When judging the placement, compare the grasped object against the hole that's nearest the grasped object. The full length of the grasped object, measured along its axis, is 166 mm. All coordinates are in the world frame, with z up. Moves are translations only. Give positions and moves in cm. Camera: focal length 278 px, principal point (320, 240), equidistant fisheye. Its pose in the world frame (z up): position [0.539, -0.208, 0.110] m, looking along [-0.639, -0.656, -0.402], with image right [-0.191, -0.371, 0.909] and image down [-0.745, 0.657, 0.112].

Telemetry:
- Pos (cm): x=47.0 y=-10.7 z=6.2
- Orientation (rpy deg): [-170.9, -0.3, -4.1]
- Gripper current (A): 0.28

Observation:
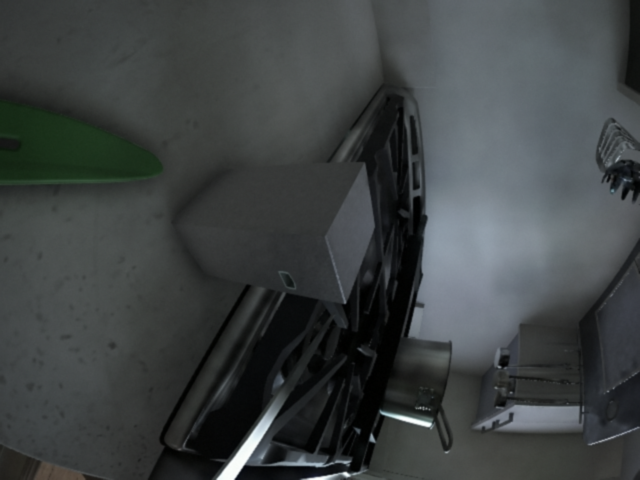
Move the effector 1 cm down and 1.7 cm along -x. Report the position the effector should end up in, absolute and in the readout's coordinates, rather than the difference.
x=45.3 y=-10.7 z=5.2
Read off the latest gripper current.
0.28 A
